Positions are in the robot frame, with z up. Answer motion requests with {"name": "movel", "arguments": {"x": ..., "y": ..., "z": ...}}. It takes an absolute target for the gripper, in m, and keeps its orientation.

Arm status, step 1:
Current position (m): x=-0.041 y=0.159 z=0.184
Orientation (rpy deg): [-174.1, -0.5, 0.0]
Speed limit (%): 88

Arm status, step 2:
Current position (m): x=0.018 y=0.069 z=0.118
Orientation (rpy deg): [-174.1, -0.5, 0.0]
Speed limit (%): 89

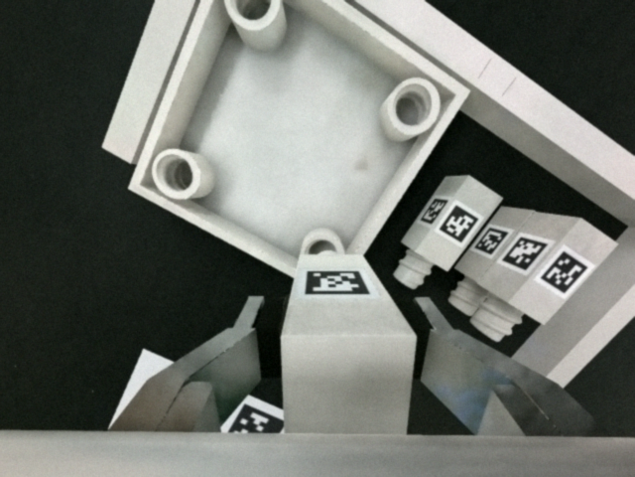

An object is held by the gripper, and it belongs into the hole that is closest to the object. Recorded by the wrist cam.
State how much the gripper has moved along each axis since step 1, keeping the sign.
x=0.059 y=-0.090 z=-0.066
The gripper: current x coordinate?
0.018 m
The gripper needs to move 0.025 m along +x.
{"name": "movel", "arguments": {"x": 0.043, "y": 0.069, "z": 0.118}}
